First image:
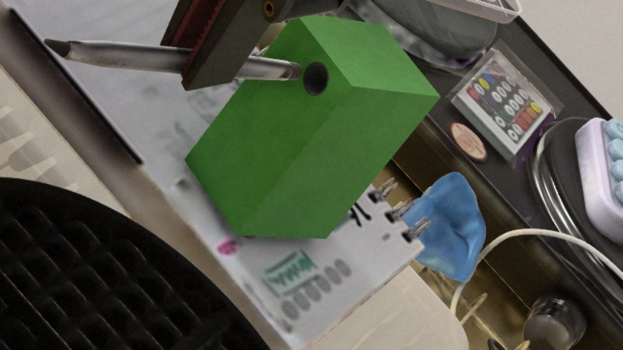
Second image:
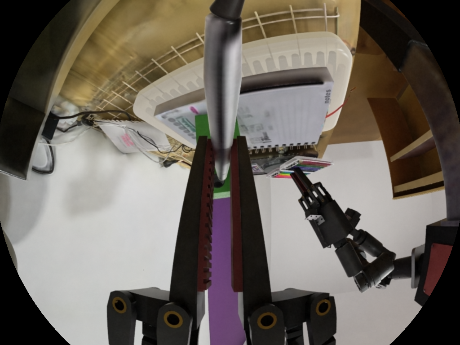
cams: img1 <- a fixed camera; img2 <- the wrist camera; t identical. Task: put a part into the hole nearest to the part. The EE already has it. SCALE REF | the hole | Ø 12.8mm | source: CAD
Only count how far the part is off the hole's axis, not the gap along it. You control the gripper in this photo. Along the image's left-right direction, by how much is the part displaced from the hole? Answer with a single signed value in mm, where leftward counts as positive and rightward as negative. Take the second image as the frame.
-4.7 mm
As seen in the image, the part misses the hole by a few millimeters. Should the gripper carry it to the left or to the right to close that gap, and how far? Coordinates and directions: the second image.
To the left, 4.7 mm
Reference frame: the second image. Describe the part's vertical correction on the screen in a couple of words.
Move it down
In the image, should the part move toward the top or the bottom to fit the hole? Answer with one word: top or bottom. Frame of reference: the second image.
bottom
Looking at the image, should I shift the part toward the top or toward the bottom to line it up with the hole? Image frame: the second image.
Shift it toward the bottom of the image.
